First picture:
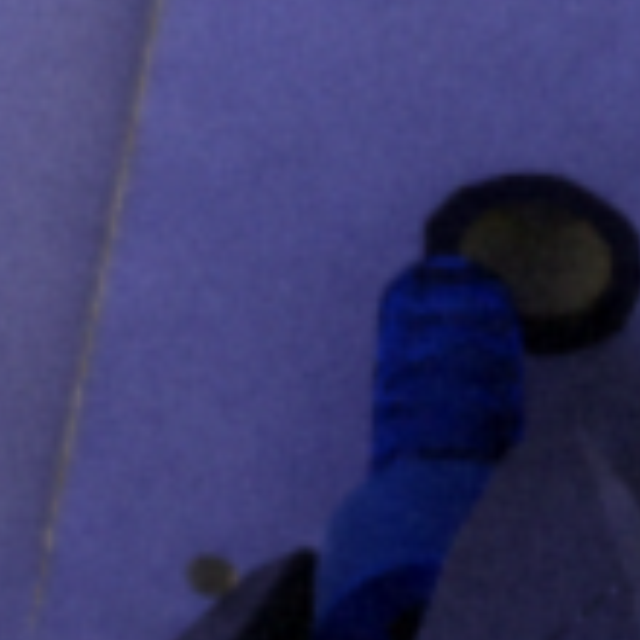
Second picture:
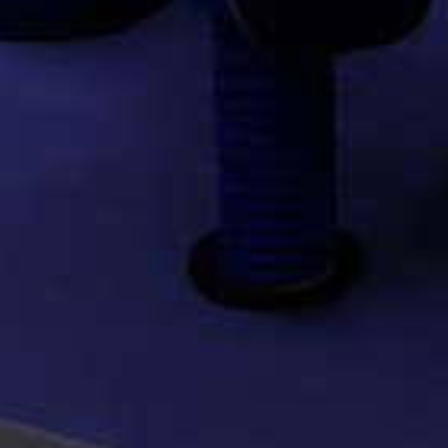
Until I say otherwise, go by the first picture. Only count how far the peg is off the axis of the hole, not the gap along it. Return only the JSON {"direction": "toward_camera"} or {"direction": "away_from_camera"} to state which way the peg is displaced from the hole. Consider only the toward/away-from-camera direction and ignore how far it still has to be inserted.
{"direction": "away_from_camera"}

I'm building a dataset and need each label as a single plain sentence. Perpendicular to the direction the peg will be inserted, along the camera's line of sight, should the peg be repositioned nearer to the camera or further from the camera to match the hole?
It should be repositioned nearer to the camera.

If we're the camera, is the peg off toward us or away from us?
away from us

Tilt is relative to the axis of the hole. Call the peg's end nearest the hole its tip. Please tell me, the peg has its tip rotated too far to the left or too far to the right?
Too far to the left.

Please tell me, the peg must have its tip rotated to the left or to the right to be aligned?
To the right.

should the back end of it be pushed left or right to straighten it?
left

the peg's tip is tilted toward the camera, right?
no

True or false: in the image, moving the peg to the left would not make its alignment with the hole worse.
False
